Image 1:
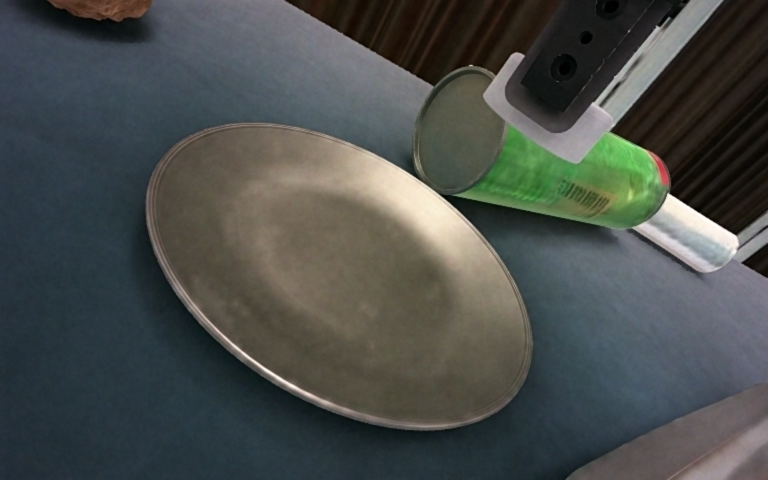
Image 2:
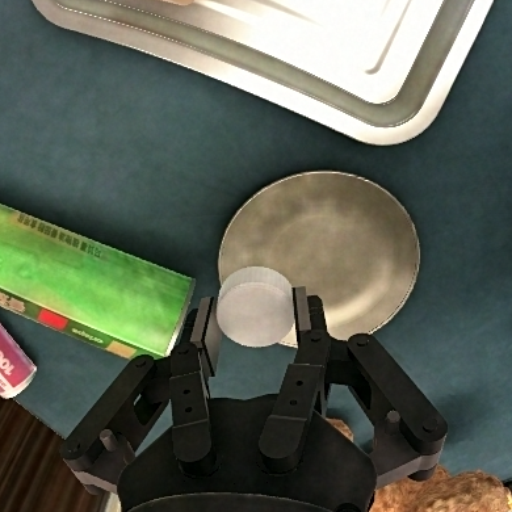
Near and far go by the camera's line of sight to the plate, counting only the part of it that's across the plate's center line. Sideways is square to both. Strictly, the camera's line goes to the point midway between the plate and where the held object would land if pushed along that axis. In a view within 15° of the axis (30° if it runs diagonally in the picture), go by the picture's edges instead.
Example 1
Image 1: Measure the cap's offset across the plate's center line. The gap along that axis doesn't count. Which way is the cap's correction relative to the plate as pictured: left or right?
Left
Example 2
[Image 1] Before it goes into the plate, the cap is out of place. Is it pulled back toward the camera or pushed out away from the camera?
Pushed out
